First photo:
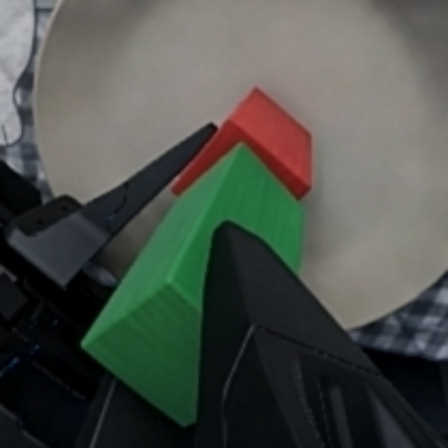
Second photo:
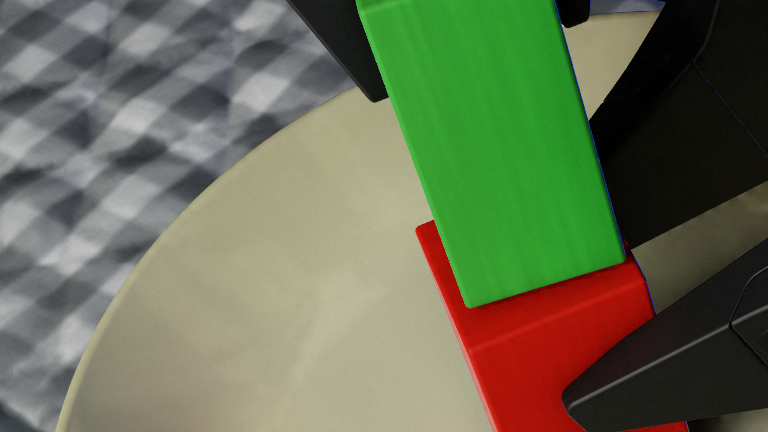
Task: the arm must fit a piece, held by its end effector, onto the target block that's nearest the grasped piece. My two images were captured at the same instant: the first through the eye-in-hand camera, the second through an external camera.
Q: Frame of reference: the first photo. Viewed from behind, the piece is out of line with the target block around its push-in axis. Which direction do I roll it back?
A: Counterclockwise

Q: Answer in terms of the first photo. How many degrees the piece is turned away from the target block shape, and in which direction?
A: 7.1° clockwise

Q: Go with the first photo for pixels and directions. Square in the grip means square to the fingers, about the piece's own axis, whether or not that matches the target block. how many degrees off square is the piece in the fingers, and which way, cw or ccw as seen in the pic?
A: 6.4° cw

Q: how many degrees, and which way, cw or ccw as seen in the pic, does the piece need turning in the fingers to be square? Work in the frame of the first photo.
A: 6.4° ccw

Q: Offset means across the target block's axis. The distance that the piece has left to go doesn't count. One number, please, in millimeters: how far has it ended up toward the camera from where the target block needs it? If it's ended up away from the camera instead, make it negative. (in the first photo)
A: -3.1 mm

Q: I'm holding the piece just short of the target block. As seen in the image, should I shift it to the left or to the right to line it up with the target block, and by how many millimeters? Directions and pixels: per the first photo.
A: To the left, 2.4 mm

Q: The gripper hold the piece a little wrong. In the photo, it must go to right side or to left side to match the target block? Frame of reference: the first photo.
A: Left side
